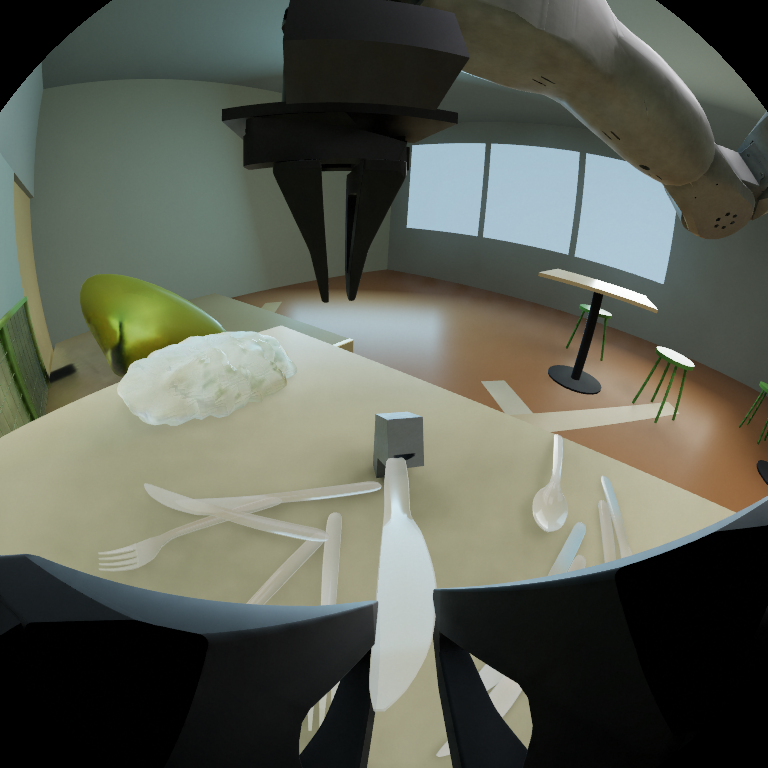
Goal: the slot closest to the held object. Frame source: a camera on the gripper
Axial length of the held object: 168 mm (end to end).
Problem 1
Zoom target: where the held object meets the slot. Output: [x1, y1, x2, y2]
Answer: [360, 400, 460, 500]
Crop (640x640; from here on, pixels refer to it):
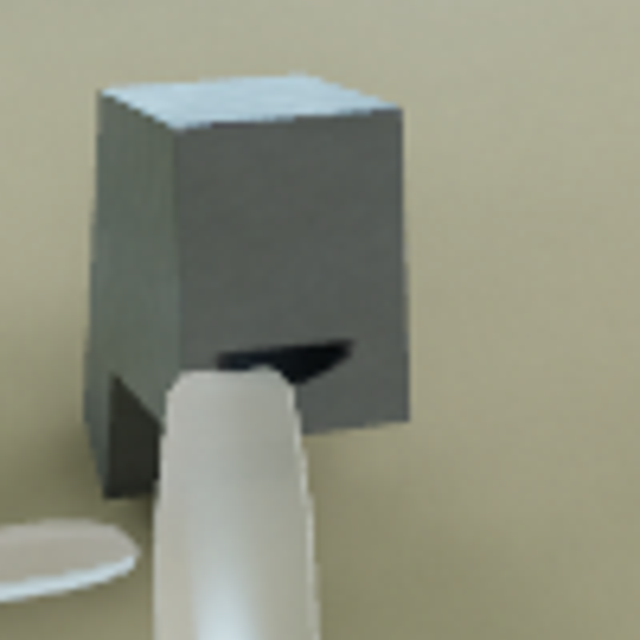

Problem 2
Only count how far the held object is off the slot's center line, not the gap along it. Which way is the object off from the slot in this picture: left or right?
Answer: left

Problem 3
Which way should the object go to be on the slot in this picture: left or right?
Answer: right

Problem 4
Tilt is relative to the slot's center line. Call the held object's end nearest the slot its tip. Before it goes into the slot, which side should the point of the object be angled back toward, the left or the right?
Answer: It should be angled back toward the left.

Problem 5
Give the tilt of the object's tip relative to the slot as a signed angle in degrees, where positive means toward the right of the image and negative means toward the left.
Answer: +15°

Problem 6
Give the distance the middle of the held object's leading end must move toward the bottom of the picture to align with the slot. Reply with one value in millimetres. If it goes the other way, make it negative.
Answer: 2.2

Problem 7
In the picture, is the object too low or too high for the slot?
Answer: It's too high in the picture.

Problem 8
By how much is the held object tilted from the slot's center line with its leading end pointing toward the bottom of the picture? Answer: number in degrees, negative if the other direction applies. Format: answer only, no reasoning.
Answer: -2
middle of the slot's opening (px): (286,366)
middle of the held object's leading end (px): (229,374)
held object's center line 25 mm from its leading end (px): (233,451)
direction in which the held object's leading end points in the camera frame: [0.02, -0.05, 1.00]
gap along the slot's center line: 10.3 mm
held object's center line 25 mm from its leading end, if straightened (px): (306,440)
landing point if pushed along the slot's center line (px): (202,351)
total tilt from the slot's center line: 15 deg
